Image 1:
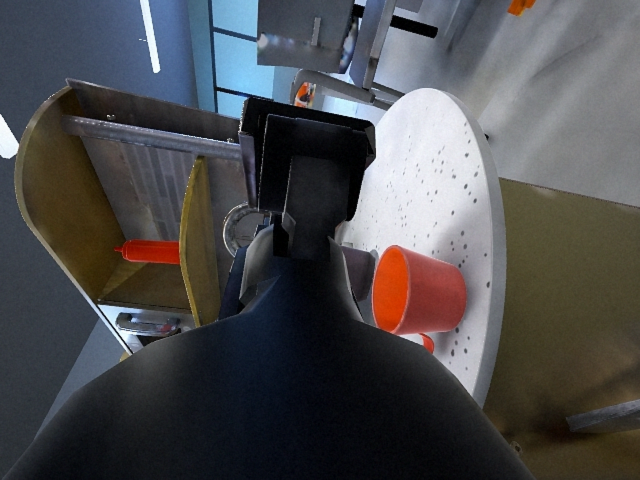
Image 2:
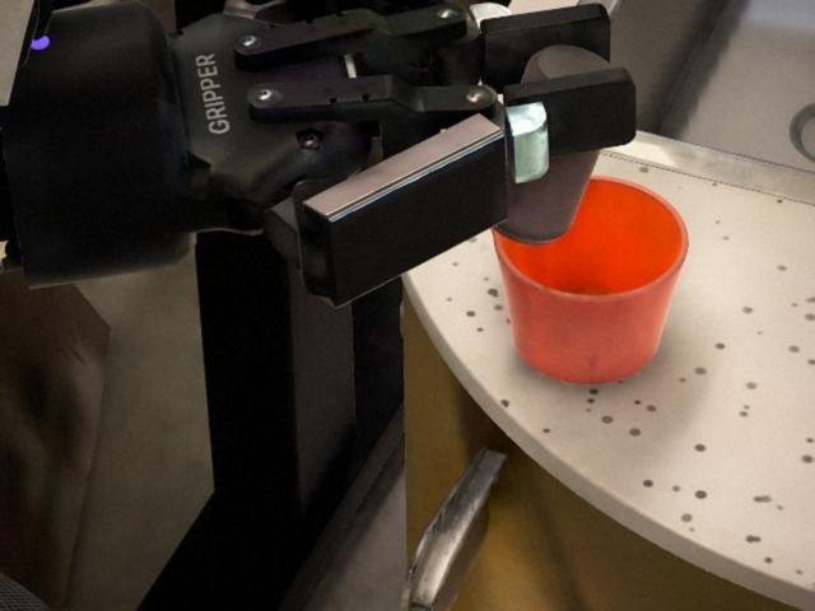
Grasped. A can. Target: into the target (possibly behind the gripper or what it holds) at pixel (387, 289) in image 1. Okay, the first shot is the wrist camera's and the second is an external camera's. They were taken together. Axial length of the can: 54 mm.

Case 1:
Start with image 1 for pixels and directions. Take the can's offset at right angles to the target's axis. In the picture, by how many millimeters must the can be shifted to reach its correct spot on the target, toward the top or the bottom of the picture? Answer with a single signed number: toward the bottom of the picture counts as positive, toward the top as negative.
+5 mm
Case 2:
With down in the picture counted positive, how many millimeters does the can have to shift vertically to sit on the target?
5 mm
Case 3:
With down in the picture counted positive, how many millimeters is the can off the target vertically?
-5 mm
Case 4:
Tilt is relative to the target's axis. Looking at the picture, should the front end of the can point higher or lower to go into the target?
higher
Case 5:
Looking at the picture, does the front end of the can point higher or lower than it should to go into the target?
lower
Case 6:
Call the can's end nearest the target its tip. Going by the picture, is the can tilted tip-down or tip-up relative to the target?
tip-down
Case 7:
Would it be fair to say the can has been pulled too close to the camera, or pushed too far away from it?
pulled
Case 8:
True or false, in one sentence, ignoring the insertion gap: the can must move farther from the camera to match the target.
True, it must move farther from the camera.
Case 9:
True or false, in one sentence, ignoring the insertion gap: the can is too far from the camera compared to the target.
False, it is not too far from the camera.
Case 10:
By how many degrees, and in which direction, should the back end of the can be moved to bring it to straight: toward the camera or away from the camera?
14°, toward the camera
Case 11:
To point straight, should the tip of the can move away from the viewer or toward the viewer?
away
